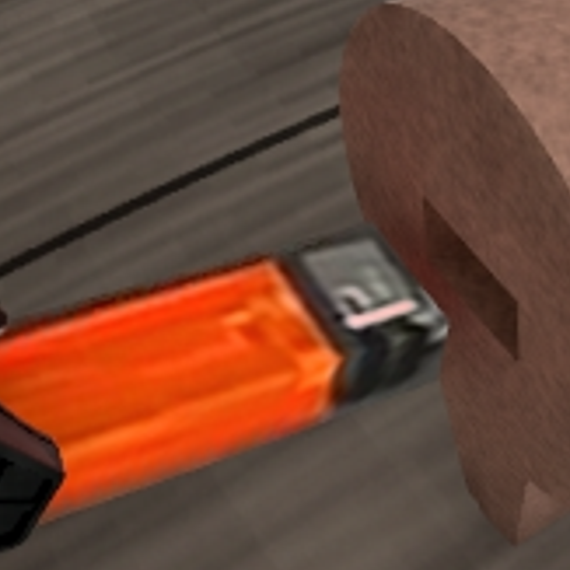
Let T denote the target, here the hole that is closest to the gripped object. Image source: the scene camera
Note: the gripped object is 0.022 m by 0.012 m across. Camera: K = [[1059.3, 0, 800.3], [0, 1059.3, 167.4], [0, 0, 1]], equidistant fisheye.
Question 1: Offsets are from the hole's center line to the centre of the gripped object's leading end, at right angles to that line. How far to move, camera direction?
15.9 mm toward the camera.
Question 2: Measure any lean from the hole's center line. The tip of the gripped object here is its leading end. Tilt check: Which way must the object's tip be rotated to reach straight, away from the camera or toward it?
The tip must be rotated 10° toward the camera.
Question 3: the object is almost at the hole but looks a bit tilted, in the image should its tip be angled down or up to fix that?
its tip should be angled up.
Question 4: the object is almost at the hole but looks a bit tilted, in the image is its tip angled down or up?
its tip is angled down.
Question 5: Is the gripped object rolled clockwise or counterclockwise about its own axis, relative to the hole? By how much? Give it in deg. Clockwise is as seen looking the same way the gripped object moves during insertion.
1° clockwise
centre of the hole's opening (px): (469, 278)
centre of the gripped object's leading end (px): (403, 300)
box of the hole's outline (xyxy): [422, 193, 519, 364]
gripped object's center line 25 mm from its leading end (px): (248, 349)
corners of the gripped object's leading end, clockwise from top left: (372, 221), (449, 321), (437, 380), (363, 281)
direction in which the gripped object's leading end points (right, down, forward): [0.63, -0.20, 0.75]
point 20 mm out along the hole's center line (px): (340, 346)
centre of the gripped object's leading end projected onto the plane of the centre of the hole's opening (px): (432, 285)
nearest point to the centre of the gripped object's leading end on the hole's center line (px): (438, 294)
